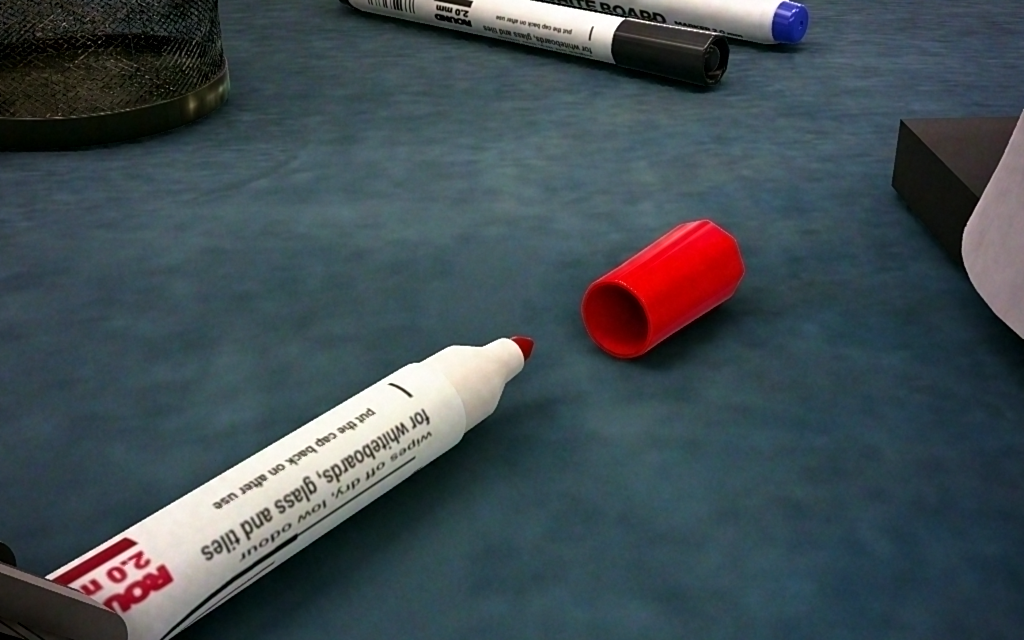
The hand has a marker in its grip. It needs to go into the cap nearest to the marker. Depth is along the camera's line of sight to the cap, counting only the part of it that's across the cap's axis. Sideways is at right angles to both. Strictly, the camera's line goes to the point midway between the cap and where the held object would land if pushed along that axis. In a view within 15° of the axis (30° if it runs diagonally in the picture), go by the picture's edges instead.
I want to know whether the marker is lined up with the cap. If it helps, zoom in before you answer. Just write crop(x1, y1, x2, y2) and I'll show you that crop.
crop(390, 190, 710, 510)
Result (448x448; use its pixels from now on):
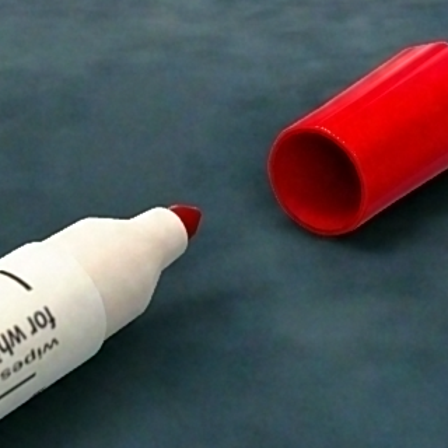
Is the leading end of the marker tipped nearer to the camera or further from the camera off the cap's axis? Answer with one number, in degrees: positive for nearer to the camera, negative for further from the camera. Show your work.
If it were straight, the marker would be seen about 45° from end-on
It's seen about 45° from end-on
Its back end leans 45 - 45 = 0°
So: 0
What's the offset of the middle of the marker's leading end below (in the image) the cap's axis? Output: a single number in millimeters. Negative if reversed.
-4.8
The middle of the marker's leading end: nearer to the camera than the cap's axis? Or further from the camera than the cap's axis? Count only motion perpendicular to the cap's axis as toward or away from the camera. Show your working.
Leading end at (196, 213), cap at (316, 181)
Gap along the axis ≈ 18.5 mm
Pushed straight in, it lands at (282, 159)
Its miss has a component of 16.6 px further from the camera
Scale that way ≈ 5.86 px/mm
Offset = 16.6 / 5.86 = 2.8 mm
So: Further
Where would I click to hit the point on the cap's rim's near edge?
(351, 159)
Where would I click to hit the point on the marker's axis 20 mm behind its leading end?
(91, 279)
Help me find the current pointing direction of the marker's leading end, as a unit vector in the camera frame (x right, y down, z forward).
[0.60, -0.36, 0.71]
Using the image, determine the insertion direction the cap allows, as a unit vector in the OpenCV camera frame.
[0.61, -0.37, 0.70]
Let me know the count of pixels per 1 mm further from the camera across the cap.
5.9
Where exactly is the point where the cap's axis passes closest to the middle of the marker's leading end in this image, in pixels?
(231, 237)
